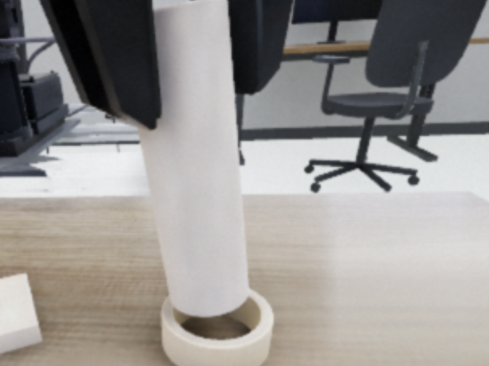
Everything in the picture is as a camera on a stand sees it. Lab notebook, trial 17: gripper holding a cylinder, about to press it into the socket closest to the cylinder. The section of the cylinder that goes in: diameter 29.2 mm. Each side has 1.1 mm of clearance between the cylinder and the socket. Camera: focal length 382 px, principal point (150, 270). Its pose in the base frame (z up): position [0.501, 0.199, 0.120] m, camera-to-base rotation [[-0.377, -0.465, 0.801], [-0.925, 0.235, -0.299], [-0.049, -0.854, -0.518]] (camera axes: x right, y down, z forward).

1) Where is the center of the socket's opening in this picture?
(216, 309)
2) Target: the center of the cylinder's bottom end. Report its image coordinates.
(208, 293)
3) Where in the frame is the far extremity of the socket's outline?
(216, 284)
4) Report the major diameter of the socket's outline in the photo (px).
90 px
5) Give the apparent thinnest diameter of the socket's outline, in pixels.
54 px
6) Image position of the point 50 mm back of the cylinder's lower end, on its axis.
(190, 161)
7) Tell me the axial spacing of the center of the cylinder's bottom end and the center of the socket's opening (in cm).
0.4 cm
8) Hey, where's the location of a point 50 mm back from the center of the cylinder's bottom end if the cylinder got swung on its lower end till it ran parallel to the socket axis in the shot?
(213, 159)
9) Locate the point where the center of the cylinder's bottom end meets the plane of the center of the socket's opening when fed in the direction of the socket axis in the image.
(208, 302)
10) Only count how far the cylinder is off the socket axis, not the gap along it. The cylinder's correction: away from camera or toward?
Toward the camera.
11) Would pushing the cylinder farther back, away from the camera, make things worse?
Yes
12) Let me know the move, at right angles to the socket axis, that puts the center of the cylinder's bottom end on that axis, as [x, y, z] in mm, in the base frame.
[-4.8, -0.6, 0.0]
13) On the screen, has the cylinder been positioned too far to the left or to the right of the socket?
It has been positioned too far to the left.
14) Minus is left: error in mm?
-3 mm
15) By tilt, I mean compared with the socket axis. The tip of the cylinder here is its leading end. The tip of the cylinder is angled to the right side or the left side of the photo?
It is angled to the right side.
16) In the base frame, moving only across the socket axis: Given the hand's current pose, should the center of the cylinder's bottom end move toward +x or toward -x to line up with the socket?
-x
